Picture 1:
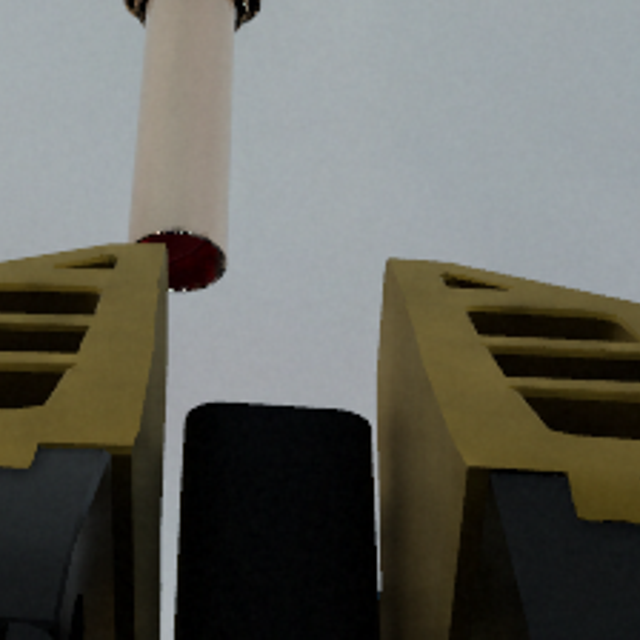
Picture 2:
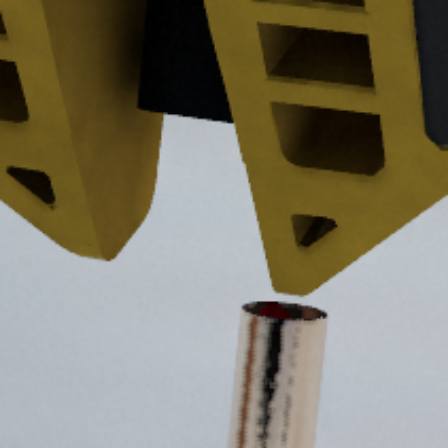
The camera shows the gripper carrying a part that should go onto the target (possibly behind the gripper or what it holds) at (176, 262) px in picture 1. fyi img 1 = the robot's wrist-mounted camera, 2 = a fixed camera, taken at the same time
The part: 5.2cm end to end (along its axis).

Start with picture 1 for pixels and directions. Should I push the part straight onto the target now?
No. Move the part 8.8 mm left. Then slide it straight on.
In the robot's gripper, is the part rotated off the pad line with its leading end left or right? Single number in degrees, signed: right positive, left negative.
0
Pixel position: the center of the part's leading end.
(273, 455)
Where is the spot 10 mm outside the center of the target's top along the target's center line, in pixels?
(171, 354)
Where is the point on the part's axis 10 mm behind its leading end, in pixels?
(273, 567)
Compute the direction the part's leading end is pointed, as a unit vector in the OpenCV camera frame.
[0.10, -0.73, 0.67]
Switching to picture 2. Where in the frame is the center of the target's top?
(284, 310)
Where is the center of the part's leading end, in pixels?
(221, 111)
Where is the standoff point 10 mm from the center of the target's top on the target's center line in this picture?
(294, 216)
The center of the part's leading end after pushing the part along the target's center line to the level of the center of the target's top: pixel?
(203, 298)
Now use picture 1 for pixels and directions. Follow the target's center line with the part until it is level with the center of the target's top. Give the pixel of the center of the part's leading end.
(275, 262)
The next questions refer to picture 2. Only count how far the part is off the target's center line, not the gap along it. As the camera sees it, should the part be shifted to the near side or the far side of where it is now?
the near side
